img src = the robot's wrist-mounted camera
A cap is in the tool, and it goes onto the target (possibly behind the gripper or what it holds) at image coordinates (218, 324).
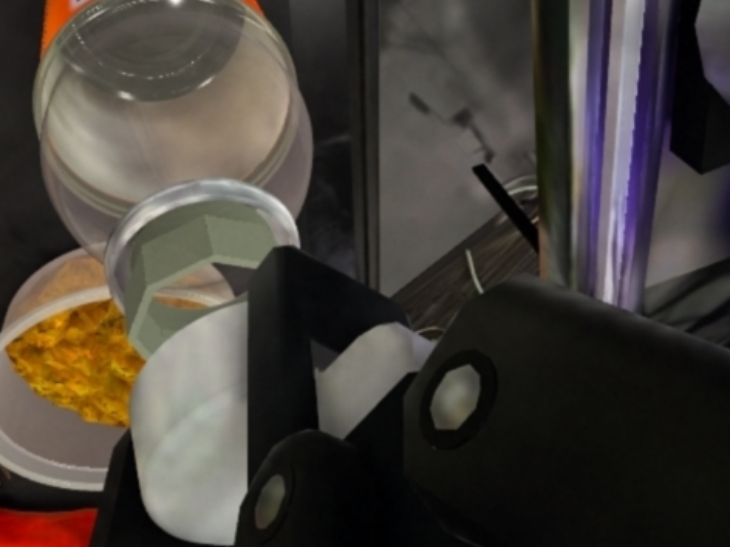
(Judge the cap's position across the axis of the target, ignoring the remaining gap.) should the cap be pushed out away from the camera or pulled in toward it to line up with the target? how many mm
pushed out away from the camera, 2 mm
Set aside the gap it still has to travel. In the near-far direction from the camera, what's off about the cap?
It's too near the camera.
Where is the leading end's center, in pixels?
(251, 387)
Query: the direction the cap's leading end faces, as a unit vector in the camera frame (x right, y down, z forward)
[-0.30, -0.56, 0.77]
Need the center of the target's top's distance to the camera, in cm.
11.5 cm
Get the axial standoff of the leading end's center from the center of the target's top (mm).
15
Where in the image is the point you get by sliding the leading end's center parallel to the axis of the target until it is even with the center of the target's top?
(232, 310)
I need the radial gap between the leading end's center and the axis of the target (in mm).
3
